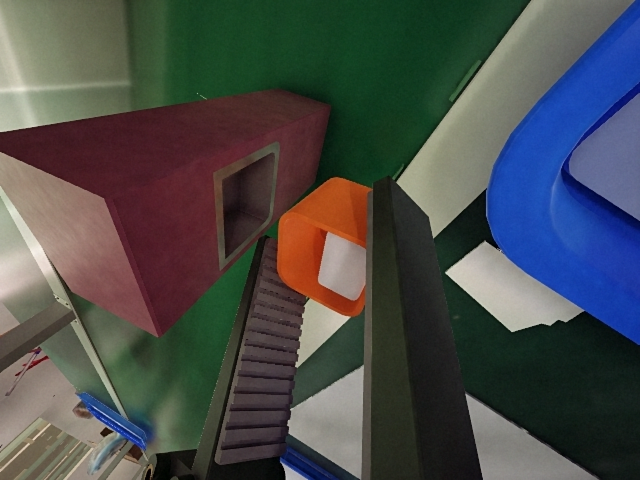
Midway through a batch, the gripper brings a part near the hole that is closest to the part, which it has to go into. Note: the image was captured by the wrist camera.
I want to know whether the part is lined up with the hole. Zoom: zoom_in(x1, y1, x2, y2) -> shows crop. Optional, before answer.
zoom_in(120, 30, 390, 300)
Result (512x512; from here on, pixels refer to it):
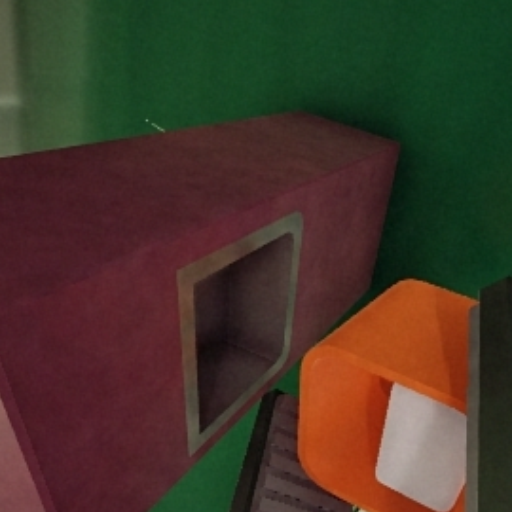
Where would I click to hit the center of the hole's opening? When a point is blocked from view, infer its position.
[248, 329]
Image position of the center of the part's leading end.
[346, 369]
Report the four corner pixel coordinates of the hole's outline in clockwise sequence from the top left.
[193, 284], [295, 227], [282, 356], [199, 434]
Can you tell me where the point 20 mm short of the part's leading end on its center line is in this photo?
[437, 409]
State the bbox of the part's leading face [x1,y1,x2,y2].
[297, 278, 393, 465]
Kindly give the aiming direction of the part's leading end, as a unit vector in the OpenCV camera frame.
[-0.87, -0.39, 0.28]
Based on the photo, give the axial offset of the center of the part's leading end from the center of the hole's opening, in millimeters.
22.4 mm
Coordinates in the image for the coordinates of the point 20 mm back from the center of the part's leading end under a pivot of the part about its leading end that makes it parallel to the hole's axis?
[440, 407]
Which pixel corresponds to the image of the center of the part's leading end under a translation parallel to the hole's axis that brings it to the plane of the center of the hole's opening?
[248, 329]
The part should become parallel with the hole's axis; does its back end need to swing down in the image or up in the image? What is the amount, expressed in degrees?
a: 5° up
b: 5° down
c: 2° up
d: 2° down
c
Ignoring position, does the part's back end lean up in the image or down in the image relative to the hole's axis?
down
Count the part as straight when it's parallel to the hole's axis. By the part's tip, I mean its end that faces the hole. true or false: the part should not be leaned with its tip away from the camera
true
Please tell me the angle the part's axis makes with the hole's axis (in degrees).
8°
